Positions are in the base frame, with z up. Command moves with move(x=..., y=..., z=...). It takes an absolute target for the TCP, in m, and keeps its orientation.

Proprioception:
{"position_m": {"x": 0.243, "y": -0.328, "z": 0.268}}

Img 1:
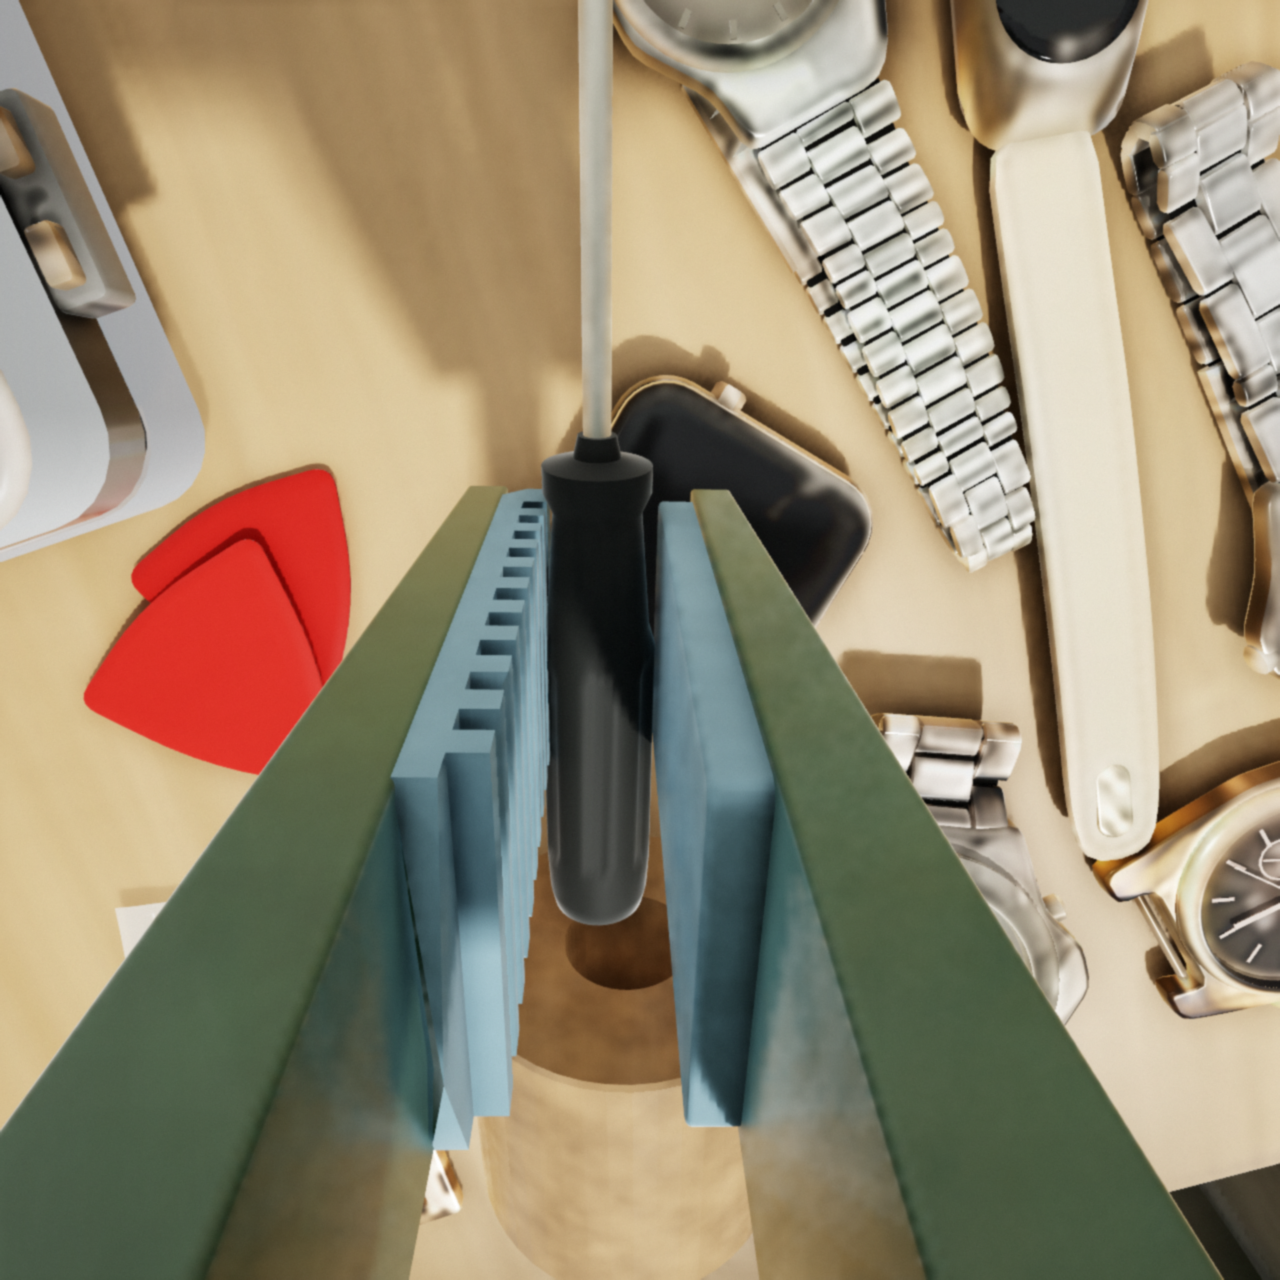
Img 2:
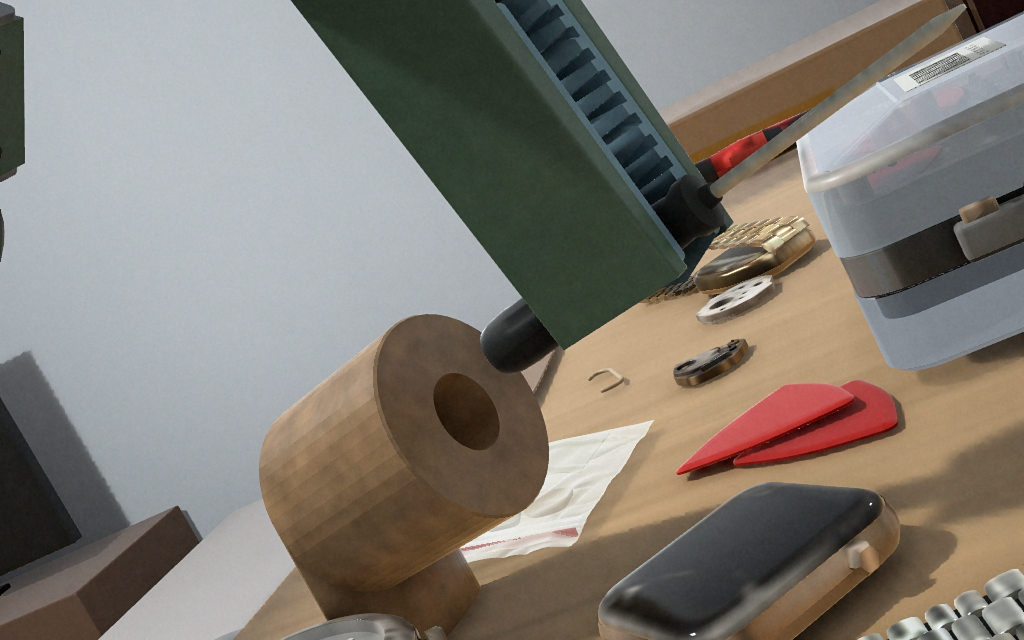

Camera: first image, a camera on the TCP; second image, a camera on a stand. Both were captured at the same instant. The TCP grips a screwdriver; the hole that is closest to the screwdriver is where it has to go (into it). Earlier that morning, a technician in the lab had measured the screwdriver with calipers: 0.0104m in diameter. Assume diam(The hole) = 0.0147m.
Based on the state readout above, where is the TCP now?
{"x": 0.243, "y": -0.328, "z": 0.268}
